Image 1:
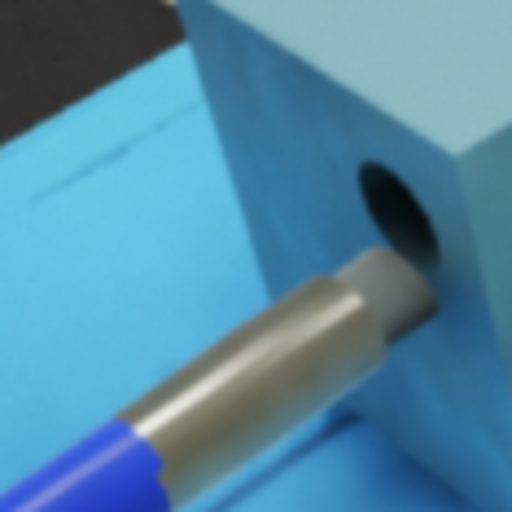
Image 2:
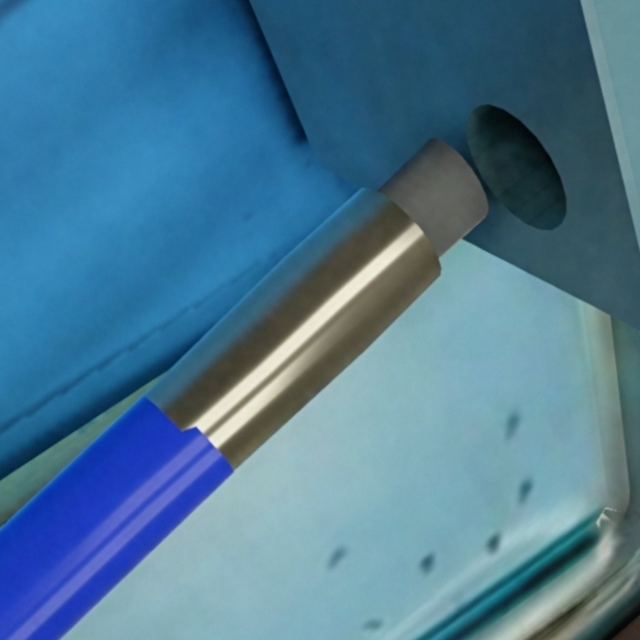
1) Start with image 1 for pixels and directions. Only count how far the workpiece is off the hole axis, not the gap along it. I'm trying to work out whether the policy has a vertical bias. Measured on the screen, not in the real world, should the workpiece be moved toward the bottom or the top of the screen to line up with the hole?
Top
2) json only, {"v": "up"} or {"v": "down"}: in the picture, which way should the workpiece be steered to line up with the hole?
{"v": "up"}
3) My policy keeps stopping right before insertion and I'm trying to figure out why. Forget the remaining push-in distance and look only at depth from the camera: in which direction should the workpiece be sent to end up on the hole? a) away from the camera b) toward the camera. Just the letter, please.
b
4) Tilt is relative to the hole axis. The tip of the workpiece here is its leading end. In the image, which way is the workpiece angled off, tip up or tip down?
Tip up
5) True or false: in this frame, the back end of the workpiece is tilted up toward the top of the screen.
False
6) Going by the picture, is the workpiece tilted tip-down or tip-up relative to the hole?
tip-up
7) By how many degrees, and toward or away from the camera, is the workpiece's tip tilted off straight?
6 degrees, away from the camera.
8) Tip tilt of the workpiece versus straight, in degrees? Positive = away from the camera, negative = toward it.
+6°
